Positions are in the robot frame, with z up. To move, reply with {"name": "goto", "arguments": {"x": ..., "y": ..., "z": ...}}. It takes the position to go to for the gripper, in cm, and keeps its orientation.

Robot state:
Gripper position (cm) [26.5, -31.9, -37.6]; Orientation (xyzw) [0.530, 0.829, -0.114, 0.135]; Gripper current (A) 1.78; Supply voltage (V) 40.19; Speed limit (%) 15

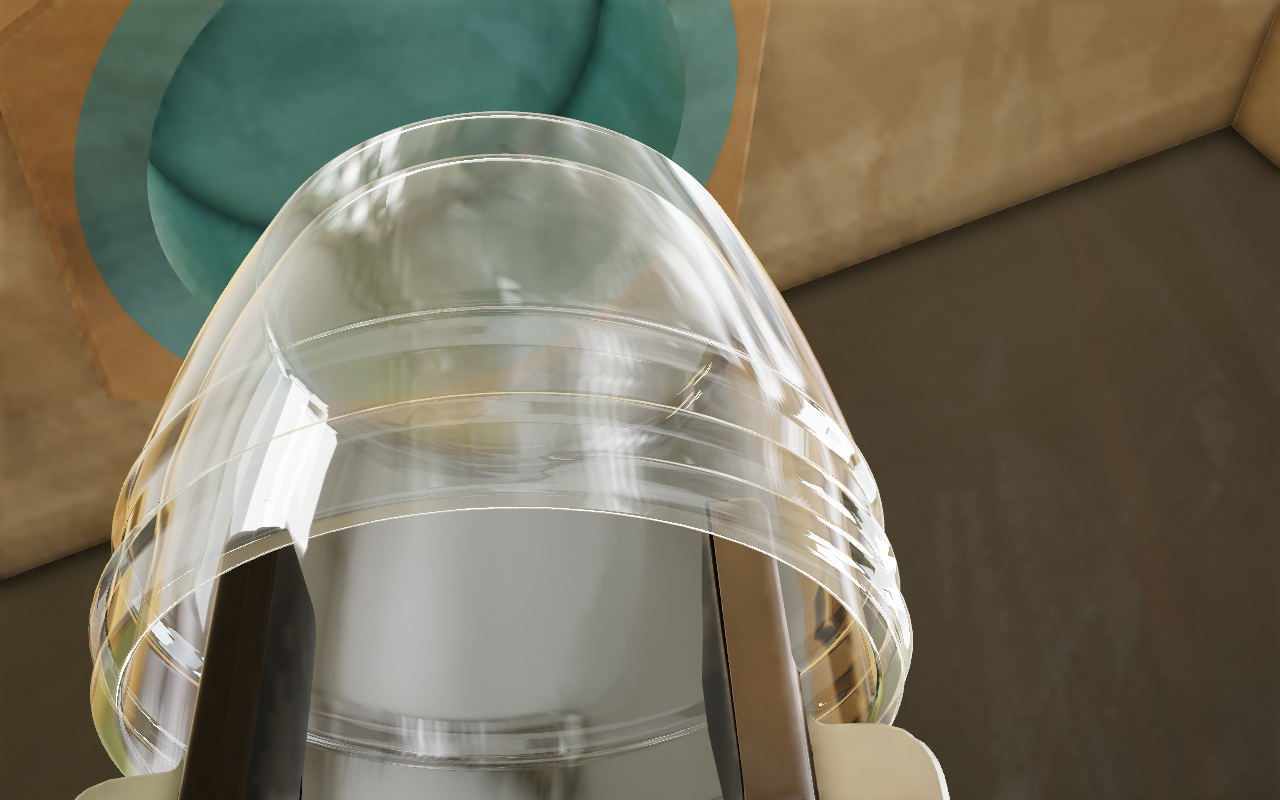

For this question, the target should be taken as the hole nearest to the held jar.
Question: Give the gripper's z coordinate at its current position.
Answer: -37.6
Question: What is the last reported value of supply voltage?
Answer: 40.19 V
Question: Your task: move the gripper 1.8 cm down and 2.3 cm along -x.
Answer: {"name": "goto", "arguments": {"x": 24.2, "y": -31.9, "z": -39.4}}
